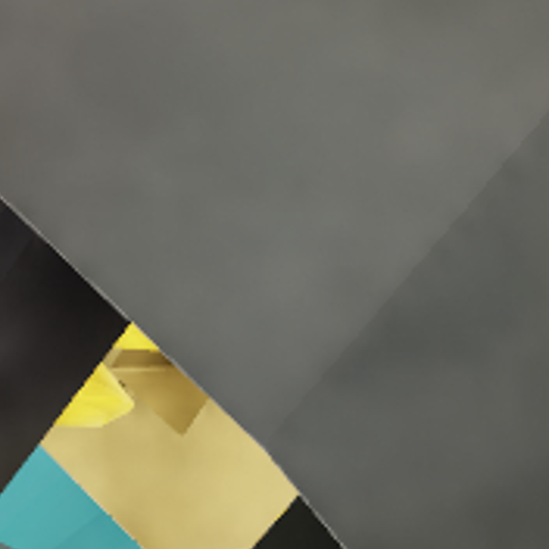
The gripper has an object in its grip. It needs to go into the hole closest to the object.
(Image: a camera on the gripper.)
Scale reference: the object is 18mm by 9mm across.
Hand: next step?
Tilt the object's back end 2.9° toward the bottom of the picture and 4.6° further from the camera, pivoting on its leading end. Roll it 10.3° anticlockwise, as seen from its back end. Move the object 1.4 mm toward the top of the picture and 8.5 mm further from the camera. Then guide it straight in.
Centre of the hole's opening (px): (190, 332)
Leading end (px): (156, 345)
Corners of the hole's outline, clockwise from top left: (198, 226), (280, 290), (182, 437), (108, 370)
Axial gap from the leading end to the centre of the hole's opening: 17.3 mm
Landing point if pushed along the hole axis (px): (256, 343)
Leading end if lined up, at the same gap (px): (91, 333)
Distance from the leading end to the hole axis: 8.6 mm
